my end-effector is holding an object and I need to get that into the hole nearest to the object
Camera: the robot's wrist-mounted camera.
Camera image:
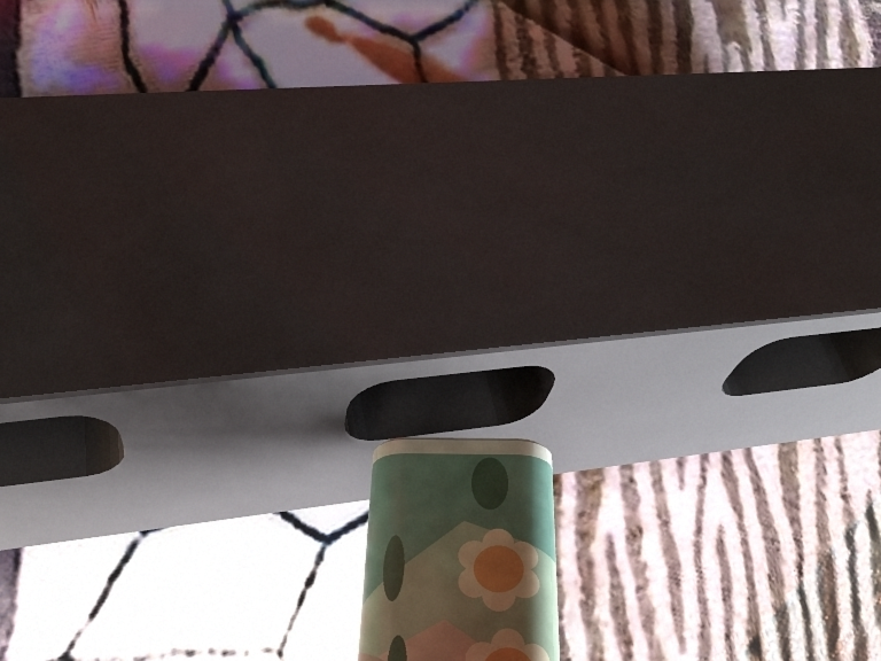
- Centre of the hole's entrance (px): (450, 404)
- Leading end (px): (462, 456)
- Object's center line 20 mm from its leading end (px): (459, 604)
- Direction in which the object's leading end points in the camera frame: [0.03, -0.82, 0.57]
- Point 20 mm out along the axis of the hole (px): (483, 543)
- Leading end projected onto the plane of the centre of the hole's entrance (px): (450, 405)
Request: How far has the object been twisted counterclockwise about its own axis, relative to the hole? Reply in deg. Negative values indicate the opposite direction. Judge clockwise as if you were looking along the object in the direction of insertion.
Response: 11
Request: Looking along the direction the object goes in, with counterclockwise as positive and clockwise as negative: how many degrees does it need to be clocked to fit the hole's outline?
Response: -11°
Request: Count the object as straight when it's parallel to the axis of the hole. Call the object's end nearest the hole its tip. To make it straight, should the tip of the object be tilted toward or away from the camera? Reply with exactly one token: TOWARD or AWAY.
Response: TOWARD
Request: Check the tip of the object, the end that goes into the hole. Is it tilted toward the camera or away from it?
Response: Away from it
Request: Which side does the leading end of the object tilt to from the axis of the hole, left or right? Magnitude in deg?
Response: Right, 13°
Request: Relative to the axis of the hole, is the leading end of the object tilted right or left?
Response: Right
